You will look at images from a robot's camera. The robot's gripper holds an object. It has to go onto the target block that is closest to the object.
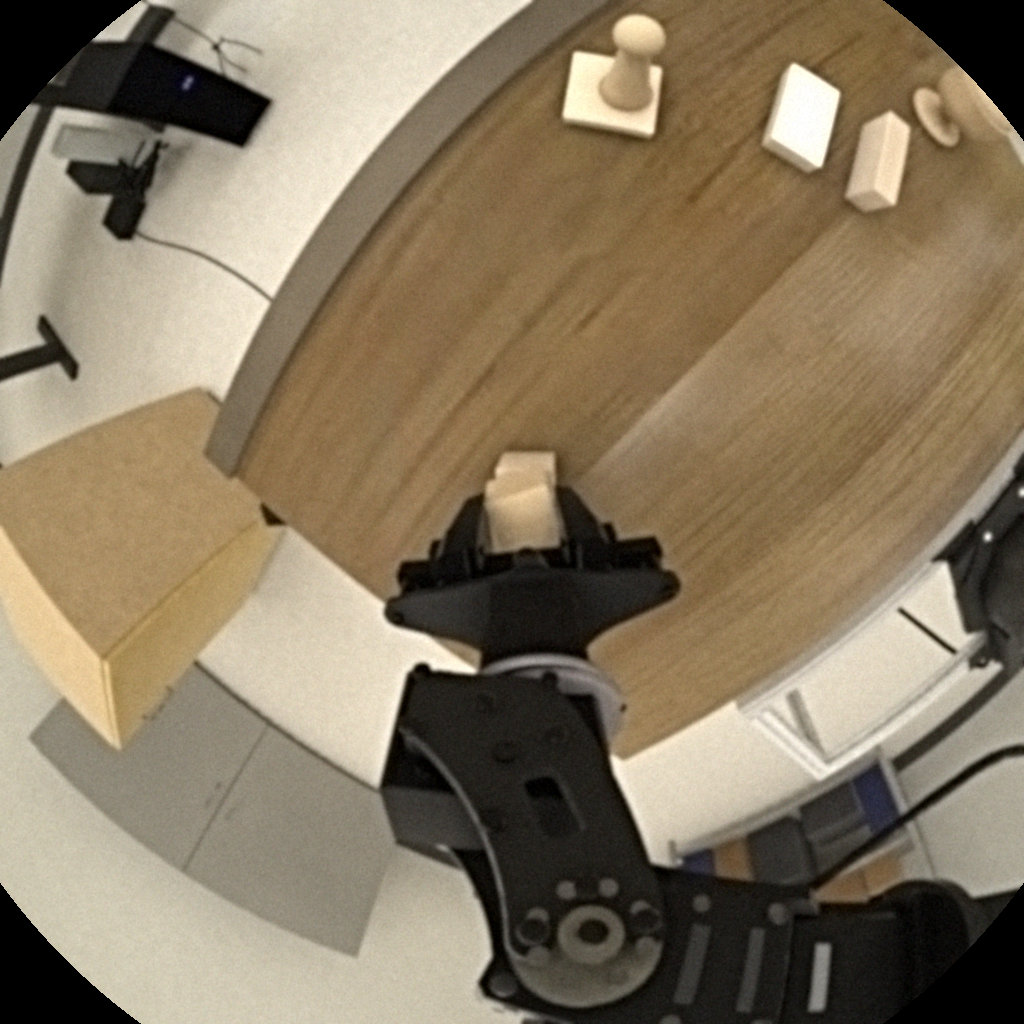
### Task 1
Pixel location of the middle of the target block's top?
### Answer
(524, 495)
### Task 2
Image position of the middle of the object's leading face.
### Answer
(523, 498)
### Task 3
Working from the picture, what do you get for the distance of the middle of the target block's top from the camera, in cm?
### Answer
21.9 cm
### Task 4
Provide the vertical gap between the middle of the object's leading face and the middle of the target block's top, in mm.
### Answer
4.0
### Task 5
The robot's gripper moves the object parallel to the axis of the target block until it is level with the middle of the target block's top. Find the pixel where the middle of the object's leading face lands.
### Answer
(524, 495)
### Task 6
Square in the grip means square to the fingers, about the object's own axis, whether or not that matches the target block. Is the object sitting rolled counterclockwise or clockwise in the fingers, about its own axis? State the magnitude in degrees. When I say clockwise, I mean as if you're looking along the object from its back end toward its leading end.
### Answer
12° counterclockwise
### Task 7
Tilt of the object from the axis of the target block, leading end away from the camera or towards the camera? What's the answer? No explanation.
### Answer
Away
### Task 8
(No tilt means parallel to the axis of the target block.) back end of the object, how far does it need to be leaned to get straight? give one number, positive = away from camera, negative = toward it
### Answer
+3°
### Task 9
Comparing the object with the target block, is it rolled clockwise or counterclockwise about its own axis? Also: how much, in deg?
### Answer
16° counterclockwise
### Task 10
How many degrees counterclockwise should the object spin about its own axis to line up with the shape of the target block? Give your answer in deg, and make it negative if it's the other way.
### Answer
-16
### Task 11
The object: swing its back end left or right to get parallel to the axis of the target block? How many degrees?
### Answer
7° left
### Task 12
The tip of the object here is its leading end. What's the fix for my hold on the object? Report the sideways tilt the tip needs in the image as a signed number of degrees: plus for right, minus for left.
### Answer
7°
